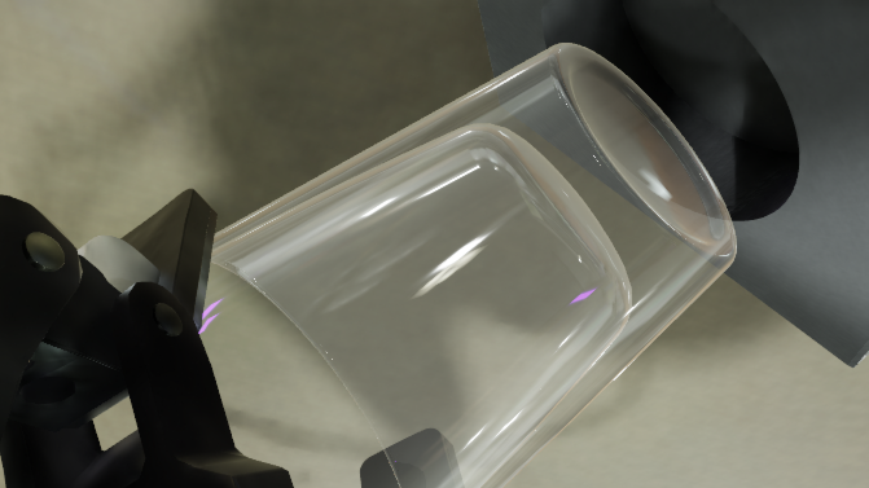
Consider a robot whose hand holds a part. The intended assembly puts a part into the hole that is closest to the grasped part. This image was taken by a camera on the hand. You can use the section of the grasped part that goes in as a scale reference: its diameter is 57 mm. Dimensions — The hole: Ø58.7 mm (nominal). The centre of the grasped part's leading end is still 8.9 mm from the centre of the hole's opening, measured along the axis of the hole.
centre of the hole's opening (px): (653, 98)
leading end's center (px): (641, 153)
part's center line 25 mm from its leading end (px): (529, 236)
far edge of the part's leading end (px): (616, 172)
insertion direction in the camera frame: [0.76, -0.64, 0.06]
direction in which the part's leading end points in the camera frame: [0.79, -0.60, -0.13]
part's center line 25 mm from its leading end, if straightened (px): (539, 240)
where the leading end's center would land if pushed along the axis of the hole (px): (676, 122)
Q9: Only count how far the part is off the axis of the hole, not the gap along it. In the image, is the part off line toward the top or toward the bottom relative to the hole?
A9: Toward the bottom
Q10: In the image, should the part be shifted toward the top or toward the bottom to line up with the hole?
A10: Toward the top
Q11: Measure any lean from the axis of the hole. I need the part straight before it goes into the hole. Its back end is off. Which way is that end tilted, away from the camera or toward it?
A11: Away from the camera.
